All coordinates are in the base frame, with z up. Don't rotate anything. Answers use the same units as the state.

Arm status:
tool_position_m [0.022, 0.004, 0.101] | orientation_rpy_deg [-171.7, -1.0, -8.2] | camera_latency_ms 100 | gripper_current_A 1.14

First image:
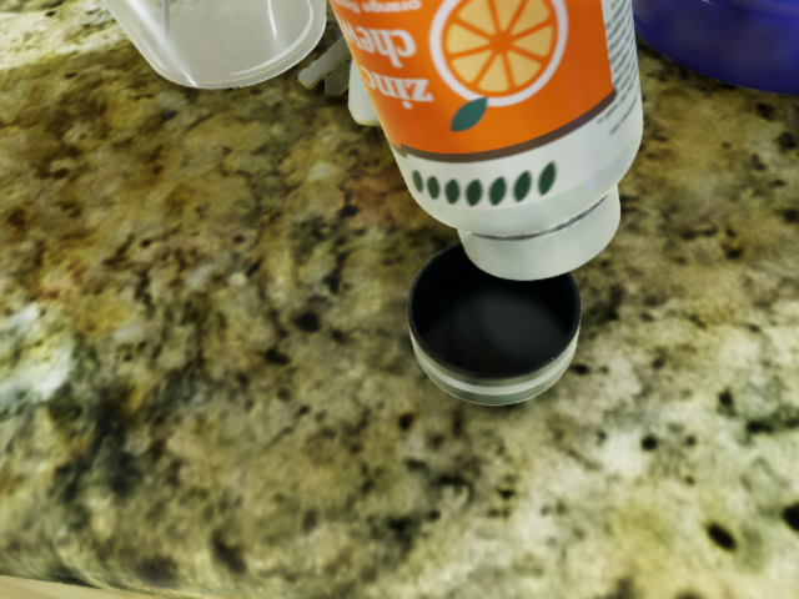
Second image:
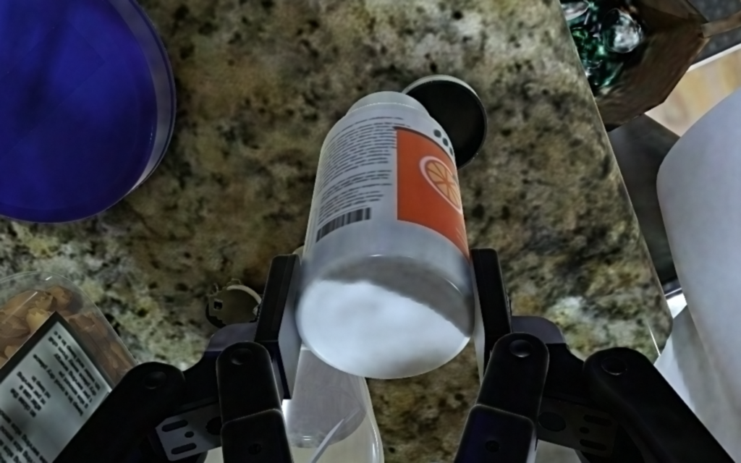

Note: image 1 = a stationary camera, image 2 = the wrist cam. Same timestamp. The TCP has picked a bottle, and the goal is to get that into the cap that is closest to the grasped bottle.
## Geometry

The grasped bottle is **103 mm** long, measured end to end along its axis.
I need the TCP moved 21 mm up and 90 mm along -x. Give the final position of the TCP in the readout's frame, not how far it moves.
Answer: [-0.068, 0.004, 0.122]
